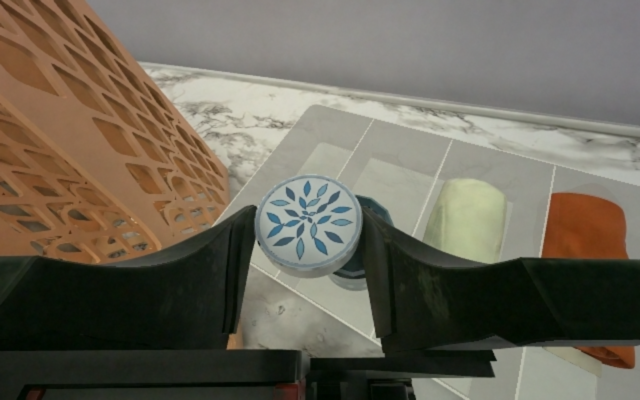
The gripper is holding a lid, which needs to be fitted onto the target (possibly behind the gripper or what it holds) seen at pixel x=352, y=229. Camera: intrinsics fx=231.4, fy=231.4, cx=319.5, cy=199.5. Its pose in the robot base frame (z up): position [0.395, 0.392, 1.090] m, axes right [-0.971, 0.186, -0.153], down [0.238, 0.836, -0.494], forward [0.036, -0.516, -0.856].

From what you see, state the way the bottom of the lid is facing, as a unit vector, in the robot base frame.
[0.11, 0.03, -0.99]

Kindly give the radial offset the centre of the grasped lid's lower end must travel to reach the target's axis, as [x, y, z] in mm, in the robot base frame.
[-26.6, 2.1, 0.0]

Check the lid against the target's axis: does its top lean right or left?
Right

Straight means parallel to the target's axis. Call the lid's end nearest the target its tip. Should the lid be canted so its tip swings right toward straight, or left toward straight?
Right

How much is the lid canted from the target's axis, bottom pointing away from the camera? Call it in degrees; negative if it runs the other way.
-2
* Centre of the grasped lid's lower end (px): (310,227)
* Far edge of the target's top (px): (340,195)
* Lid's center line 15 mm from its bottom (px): (307,216)
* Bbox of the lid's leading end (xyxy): [261, 187, 360, 278]
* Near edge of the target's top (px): (365,270)
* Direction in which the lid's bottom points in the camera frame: [0.05, 0.54, 0.84]
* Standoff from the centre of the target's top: 14 mm
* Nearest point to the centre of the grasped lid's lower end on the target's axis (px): (351,220)
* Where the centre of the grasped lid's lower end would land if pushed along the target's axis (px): (314,235)
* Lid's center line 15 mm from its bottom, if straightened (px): (305,217)
